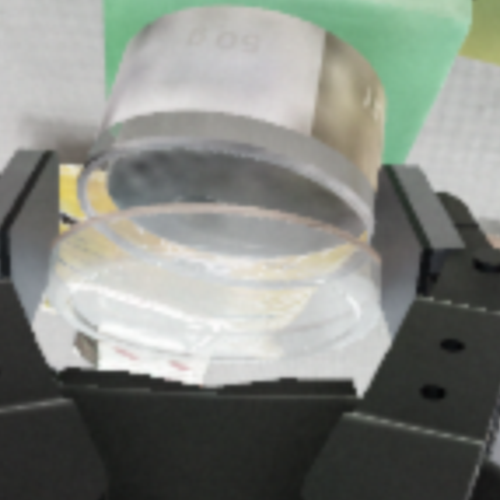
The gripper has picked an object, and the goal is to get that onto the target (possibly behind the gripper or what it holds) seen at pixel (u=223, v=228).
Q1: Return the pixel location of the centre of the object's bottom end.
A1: (216, 278)
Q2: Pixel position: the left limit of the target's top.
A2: (73, 195)
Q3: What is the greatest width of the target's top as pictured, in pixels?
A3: 308
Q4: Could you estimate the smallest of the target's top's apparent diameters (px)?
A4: 137
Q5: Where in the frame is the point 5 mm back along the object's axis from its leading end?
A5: (214, 303)
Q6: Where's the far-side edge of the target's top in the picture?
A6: (211, 285)
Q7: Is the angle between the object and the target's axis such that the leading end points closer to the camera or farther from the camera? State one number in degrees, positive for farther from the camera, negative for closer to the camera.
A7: -1
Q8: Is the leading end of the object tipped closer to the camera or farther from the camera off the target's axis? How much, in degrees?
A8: 1 degree closer
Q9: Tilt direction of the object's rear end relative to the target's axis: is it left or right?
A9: right
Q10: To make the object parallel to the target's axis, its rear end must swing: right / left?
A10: left
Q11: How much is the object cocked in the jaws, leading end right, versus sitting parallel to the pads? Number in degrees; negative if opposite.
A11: 1
